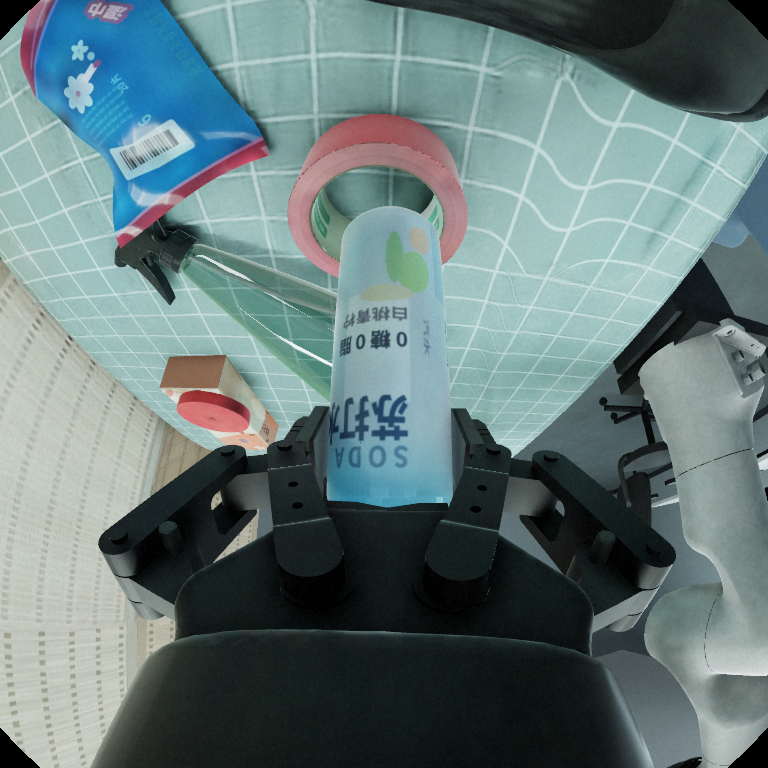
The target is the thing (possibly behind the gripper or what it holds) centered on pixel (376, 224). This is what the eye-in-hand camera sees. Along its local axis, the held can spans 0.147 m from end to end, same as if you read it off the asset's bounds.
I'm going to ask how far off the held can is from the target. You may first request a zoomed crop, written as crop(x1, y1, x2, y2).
crop(220, 50, 680, 510)
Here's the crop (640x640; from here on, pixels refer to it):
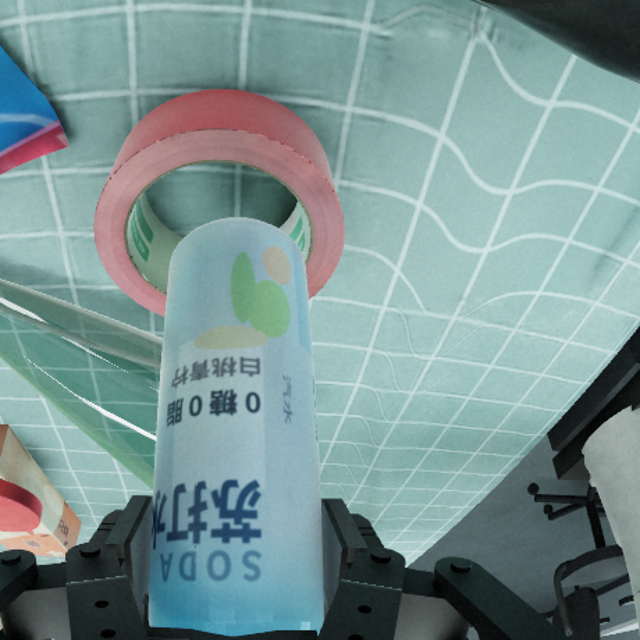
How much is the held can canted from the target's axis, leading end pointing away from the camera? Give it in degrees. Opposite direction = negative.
-11
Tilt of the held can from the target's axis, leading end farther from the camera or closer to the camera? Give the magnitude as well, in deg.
11 degrees closer
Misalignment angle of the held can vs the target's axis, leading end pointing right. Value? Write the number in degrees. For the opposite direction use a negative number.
-1
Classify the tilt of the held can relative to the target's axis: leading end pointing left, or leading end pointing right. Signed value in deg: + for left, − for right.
1
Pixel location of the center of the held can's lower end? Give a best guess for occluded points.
(237, 254)
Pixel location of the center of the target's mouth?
(218, 242)
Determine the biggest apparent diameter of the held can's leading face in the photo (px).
113
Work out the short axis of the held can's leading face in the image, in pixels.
73
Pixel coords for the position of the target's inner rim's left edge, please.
(127, 241)
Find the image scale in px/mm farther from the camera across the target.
2.0
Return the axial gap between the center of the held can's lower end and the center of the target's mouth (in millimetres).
7.7
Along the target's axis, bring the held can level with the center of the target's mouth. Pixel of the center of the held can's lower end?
(237, 243)
